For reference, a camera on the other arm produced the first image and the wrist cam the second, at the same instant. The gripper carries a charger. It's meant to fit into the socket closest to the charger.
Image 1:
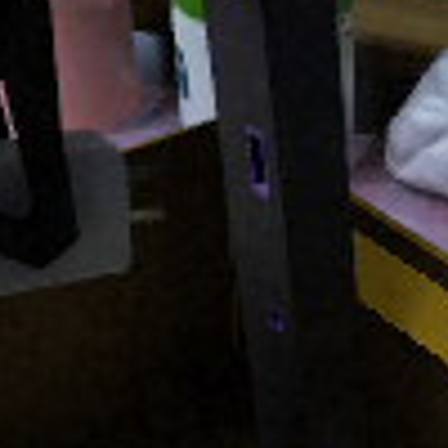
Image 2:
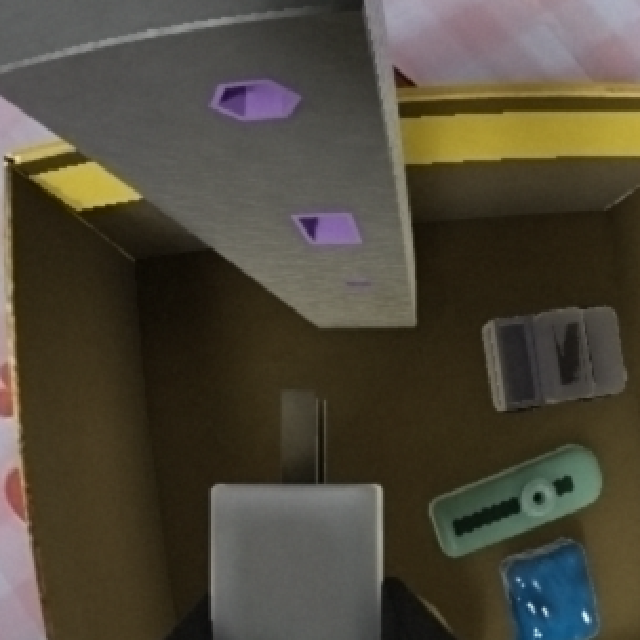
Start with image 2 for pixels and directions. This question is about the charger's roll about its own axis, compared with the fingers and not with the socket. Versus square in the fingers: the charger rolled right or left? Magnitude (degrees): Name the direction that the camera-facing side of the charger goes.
8.6° left
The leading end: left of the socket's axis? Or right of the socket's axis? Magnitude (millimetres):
4.2 mm left
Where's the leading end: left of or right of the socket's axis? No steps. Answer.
left
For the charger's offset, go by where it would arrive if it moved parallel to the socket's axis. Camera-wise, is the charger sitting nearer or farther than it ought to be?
farther
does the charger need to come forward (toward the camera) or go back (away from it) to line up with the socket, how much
forward, 2.8 mm
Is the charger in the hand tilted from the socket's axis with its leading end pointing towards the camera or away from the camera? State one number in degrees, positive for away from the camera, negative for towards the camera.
+7.3
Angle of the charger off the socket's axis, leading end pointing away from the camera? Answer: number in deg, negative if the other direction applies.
+7.3
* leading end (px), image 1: (161, 191)
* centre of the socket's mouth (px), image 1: (257, 162)
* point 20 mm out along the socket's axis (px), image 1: (196, 180)
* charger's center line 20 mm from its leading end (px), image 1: (96, 202)
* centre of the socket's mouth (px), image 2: (328, 230)
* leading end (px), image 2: (304, 395)
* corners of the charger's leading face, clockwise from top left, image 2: (280, 389), (315, 388), (325, 400), (294, 400)
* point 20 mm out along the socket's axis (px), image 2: (328, 340)
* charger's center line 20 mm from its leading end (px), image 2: (304, 508)
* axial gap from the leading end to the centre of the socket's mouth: 29.4 mm
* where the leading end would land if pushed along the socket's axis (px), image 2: (305, 234)
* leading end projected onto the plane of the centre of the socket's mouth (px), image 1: (251, 165)
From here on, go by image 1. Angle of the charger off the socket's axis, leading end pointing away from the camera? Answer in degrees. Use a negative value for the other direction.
+4.8
